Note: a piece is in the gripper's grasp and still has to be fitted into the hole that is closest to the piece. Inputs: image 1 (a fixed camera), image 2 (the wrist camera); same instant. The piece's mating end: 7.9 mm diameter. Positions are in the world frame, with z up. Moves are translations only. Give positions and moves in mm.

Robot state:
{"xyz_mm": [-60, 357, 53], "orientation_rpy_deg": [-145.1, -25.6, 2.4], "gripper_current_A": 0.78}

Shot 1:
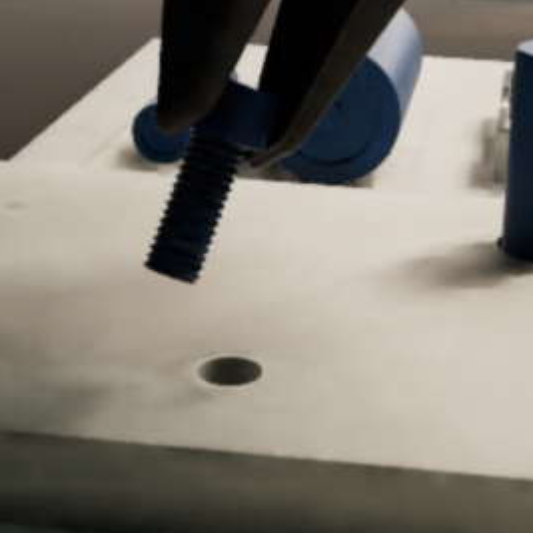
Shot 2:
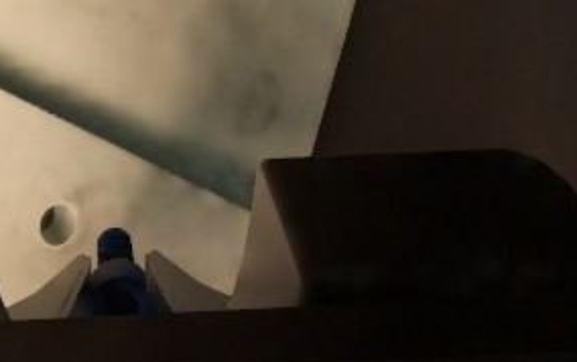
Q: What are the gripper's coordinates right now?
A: [-60, 357, 53]
